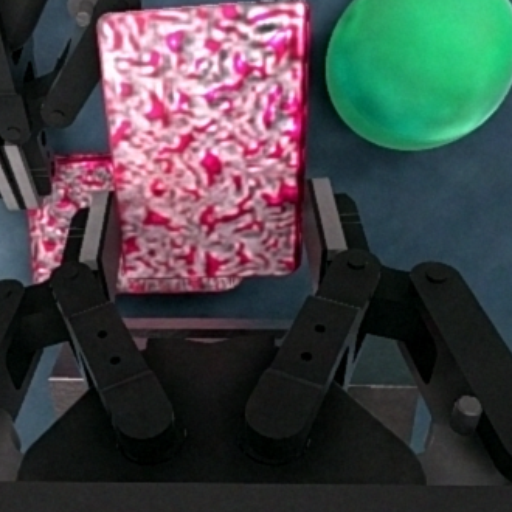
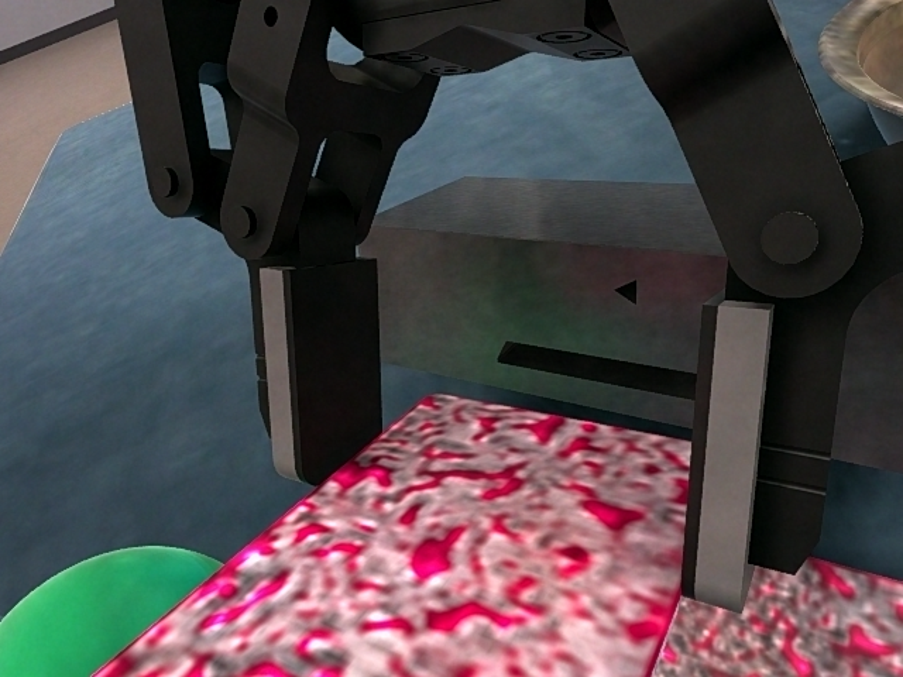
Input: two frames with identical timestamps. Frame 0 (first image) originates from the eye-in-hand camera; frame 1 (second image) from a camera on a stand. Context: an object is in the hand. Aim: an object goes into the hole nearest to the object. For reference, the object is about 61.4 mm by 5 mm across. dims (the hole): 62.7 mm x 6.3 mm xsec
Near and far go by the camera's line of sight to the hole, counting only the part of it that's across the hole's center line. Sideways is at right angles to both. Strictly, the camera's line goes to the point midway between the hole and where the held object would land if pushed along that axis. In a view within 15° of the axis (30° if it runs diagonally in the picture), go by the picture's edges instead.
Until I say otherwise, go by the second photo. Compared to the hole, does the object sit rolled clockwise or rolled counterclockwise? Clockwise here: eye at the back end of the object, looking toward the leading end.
counterclockwise
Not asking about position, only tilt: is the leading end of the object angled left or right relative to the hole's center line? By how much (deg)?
0 degrees
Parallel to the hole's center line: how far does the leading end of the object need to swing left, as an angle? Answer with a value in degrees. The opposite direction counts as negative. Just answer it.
0
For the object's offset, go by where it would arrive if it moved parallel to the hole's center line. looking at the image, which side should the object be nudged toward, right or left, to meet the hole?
right
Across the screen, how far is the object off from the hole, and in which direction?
4.6 mm to the left
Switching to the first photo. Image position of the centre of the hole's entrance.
(202,333)
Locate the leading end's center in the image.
(212,276)
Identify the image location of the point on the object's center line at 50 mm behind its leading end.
(207,139)
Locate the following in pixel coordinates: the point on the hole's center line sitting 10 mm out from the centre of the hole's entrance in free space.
(201,311)
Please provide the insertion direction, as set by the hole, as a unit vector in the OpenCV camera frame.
[0.09, 0.87, 0.49]
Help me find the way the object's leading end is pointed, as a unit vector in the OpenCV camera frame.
[0.10, 0.86, 0.50]
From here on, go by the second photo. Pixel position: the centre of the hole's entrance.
(626,374)
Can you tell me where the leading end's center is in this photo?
(560,423)
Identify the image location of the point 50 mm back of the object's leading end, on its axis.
(410,612)
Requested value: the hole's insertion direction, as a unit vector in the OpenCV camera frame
[0.52, -0.40, 0.75]
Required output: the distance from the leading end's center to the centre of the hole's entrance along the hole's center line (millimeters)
25.2 mm
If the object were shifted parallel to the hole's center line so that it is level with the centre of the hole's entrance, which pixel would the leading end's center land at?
(606,365)
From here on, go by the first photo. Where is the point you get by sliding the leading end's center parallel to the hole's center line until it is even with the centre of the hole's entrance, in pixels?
(214,335)
